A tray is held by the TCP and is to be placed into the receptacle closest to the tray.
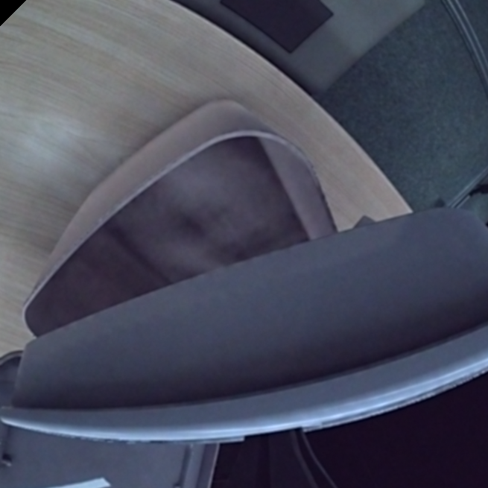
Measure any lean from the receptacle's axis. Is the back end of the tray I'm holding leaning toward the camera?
No.
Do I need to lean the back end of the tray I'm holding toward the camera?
Yes.
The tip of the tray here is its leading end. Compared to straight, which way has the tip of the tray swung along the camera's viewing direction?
Toward the camera
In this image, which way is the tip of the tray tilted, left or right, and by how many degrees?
Right, 5 degrees
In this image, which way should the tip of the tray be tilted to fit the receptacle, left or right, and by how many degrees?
Left, 5 degrees
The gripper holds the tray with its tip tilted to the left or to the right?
The tip is tilted to the right.
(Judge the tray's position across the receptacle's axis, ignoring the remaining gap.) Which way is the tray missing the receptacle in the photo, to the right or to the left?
It's missing it to the right.
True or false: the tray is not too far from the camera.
True
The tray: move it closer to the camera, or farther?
Farther
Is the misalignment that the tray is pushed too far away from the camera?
No
